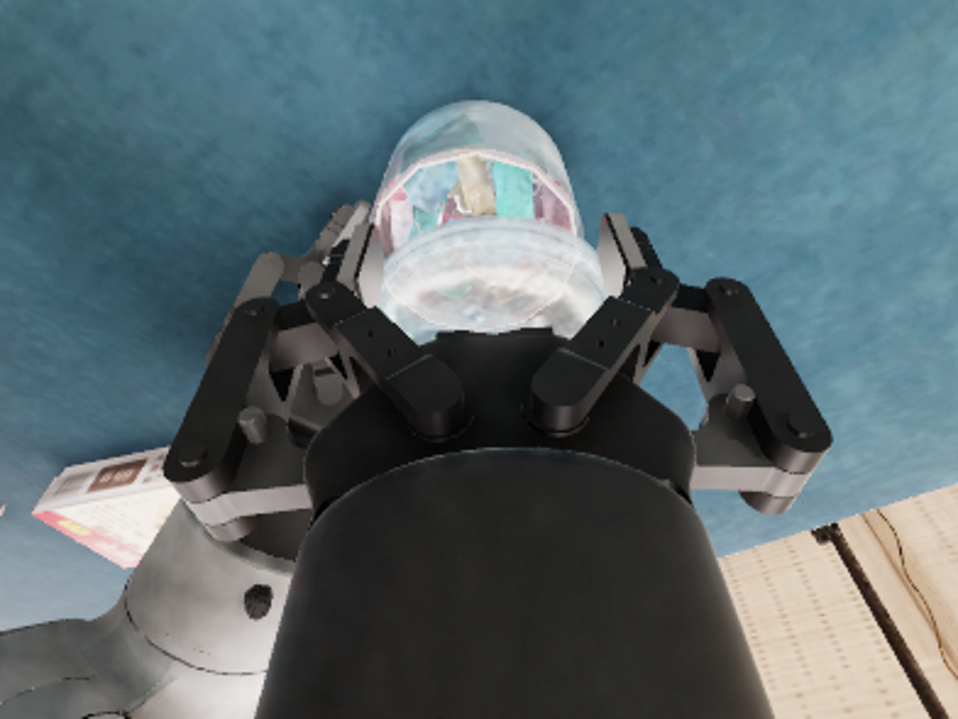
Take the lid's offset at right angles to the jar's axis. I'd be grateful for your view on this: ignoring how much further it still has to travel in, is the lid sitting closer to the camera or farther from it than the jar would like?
farther
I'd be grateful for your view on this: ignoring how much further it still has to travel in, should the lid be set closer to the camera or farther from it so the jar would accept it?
closer
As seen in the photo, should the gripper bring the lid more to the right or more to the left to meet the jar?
It should bring it more to the left.
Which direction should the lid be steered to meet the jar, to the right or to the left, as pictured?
It should be steered to the left.
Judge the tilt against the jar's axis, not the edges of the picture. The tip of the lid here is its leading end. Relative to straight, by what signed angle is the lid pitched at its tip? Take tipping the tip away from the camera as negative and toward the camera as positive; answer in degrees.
+11.7°
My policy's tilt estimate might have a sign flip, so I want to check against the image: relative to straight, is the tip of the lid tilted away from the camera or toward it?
The tip is tilted toward the camera.
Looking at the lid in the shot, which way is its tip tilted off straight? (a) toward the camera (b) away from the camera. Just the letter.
a
